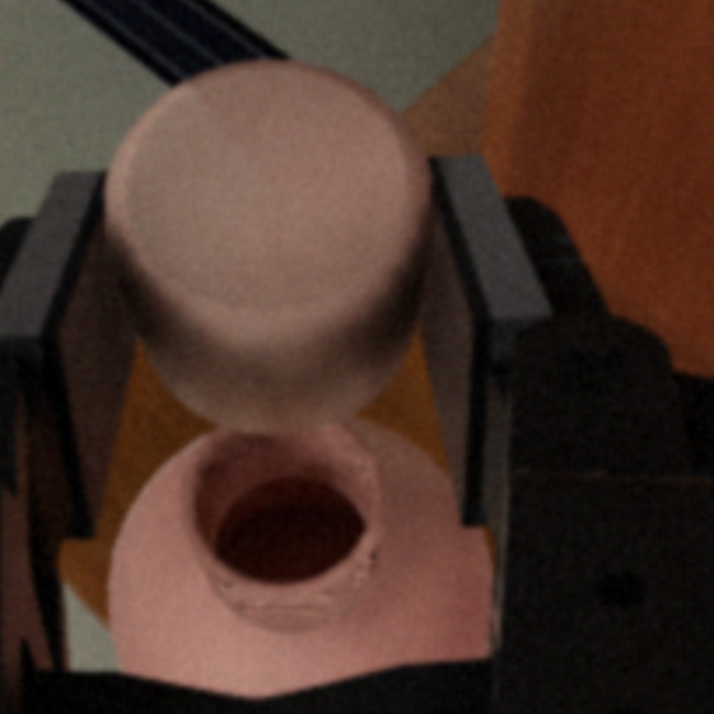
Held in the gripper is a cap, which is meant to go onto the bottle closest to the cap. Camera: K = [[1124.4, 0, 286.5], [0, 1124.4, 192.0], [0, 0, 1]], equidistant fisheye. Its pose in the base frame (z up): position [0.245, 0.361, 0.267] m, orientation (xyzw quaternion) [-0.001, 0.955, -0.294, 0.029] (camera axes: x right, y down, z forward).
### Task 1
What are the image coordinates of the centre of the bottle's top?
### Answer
(282, 497)
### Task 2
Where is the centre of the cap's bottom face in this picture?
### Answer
(277, 302)
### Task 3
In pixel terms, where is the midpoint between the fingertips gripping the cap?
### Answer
(273, 268)
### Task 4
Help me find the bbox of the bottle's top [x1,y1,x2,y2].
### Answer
[179, 403, 386, 597]
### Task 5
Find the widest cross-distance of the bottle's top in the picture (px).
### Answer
207
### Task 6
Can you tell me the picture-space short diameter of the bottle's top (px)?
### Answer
192
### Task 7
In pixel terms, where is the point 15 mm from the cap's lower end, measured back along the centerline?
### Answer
(271, 243)
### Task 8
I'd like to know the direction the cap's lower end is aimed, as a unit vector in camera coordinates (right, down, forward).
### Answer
[0.03, 0.51, 0.86]
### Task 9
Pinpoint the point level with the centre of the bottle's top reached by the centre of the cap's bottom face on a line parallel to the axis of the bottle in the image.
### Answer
(292, 419)
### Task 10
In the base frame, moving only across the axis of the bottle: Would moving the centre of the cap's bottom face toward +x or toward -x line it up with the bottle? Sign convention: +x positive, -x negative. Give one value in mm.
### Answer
+1
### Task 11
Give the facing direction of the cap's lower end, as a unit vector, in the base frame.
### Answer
[0.03, -0.06, -1.00]
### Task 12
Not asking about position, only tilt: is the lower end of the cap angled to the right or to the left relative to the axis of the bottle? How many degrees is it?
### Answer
1° left
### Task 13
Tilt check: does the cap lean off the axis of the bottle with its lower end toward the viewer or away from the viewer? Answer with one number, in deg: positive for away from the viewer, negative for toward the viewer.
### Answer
+4
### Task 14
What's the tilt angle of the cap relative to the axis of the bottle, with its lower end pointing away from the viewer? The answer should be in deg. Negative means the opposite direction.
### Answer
+4
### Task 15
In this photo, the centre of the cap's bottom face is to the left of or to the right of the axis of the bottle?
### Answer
right
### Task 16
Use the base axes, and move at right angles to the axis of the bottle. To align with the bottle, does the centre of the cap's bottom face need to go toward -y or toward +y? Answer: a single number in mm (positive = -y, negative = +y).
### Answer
-12
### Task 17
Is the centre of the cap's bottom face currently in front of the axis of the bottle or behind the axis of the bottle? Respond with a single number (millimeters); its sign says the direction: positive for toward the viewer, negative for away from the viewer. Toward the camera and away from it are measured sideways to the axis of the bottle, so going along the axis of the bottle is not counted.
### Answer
-12
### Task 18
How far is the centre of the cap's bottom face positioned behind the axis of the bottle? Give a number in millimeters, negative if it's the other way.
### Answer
+12
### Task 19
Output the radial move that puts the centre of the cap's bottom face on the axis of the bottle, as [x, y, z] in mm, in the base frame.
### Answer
[1.2, 12.4, 0.0]
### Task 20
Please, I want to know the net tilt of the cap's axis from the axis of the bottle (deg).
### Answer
4
